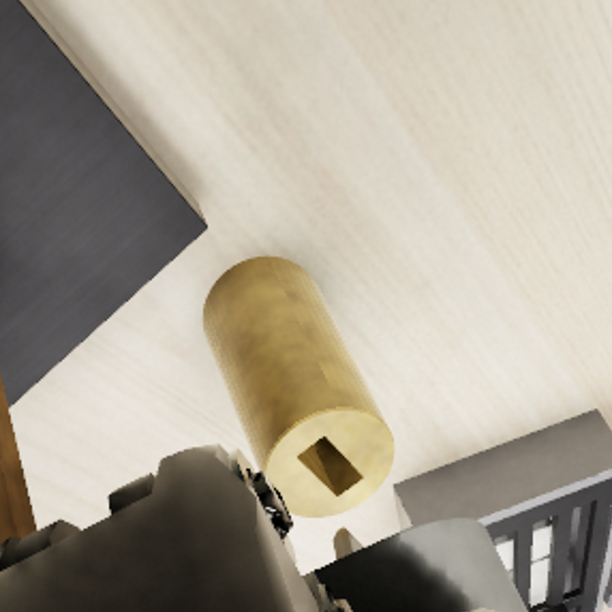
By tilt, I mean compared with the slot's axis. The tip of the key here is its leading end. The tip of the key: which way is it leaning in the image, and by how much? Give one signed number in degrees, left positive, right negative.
-8.5°
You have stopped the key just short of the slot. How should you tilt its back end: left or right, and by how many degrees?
Right, 8.5°
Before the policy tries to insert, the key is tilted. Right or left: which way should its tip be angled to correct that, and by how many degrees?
Left, 8.5 degrees
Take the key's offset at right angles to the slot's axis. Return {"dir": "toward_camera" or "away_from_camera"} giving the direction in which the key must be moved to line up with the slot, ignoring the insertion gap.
{"dir": "toward_camera"}
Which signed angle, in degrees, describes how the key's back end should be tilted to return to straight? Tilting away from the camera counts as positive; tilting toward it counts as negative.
+5.2°
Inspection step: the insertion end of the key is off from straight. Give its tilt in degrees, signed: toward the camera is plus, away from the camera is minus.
-5.2°
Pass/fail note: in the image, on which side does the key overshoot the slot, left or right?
Left
